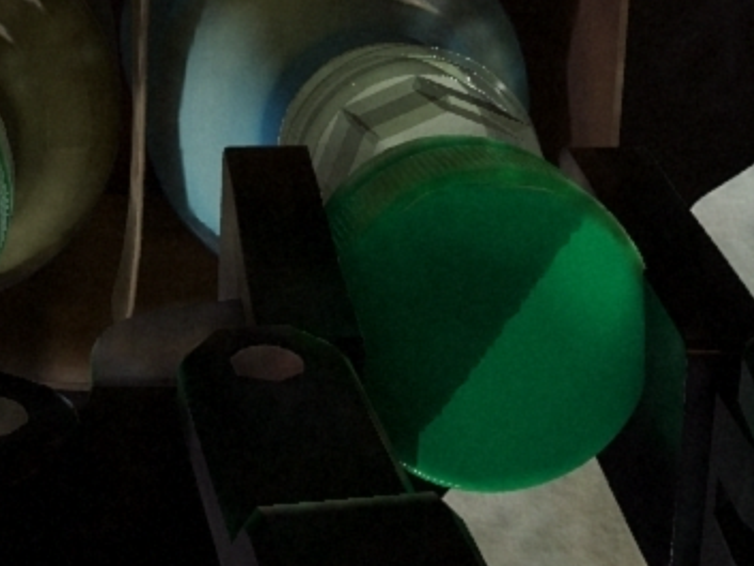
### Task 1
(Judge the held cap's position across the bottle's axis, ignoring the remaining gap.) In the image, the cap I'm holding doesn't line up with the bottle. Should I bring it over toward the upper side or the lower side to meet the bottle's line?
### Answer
upper

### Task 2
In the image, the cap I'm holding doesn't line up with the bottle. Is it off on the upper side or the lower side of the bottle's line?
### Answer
lower

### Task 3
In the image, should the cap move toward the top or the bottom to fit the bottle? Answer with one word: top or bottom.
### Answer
top

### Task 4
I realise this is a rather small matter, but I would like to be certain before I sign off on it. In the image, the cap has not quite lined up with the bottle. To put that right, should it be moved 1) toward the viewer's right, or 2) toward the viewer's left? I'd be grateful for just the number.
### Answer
1
